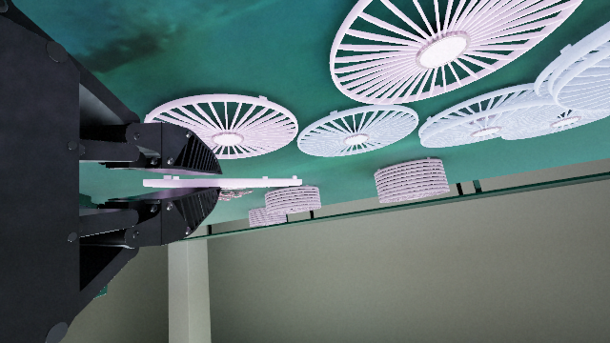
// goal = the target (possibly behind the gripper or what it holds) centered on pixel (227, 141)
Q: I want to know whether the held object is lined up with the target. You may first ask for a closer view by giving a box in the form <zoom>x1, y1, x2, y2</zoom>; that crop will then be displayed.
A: <zoom>110, 40, 320, 250</zoom>
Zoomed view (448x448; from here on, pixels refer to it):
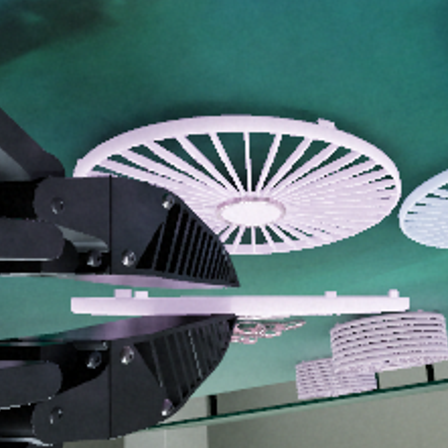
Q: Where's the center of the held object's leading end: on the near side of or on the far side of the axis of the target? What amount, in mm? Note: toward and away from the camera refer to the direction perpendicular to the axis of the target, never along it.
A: Can't tell exactly from this view: probably between 0 mm and 11 mm to the far side. I'd look again from closer, or from another side.
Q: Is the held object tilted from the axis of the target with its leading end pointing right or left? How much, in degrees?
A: 4 degrees right
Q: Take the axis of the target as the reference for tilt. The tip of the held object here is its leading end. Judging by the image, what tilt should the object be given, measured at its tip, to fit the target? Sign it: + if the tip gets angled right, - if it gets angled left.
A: -4°
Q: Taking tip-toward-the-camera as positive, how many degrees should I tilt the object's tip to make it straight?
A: -14 degrees
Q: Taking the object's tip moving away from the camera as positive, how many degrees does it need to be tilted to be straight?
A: 14°
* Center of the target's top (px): (251, 216)
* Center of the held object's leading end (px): (254, 290)
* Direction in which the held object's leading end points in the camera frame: [0.00, -1.00, 0.03]
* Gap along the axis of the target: 35 mm
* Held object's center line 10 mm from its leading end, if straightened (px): (255, 312)
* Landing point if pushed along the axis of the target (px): (250, 219)
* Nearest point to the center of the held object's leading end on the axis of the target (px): (256, 288)
